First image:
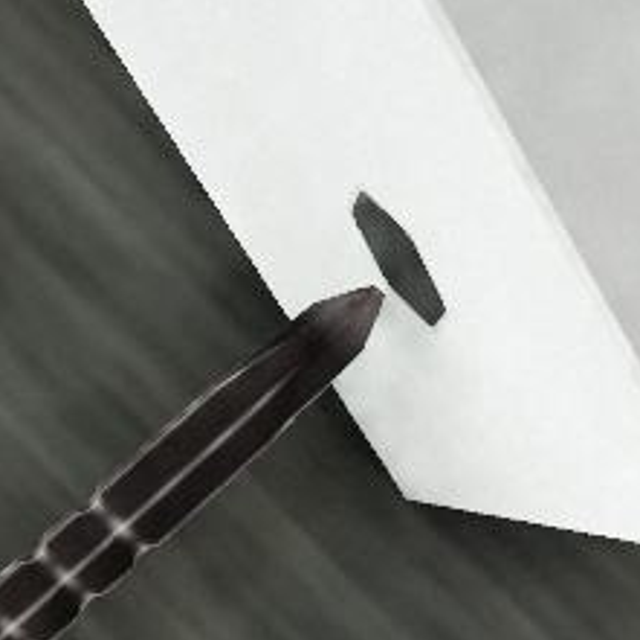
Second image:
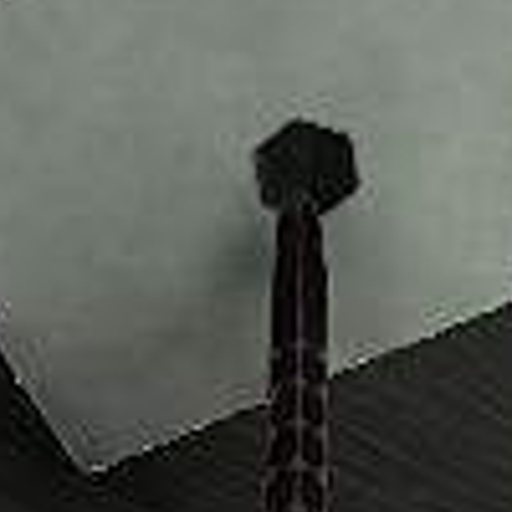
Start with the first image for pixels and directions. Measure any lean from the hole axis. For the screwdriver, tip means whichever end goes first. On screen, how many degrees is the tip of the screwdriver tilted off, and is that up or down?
10.2°, up
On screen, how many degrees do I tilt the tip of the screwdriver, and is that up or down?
10.2°, down
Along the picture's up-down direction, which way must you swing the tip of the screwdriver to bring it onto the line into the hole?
Downward
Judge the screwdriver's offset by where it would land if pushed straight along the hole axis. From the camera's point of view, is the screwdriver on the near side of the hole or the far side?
The far side.
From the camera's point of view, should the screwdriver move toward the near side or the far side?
Toward the near side.
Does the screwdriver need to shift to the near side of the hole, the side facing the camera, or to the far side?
near
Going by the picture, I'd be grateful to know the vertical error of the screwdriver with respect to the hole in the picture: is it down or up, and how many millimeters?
Down, 1.1 mm
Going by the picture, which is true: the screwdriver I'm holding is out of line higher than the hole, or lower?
lower
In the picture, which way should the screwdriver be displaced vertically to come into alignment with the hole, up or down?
Up
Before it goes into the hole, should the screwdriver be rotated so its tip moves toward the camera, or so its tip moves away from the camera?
It should be rotated so its tip moves away from the camera.
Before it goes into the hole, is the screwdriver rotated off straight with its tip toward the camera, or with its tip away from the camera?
It's rotated with its tip toward the camera.
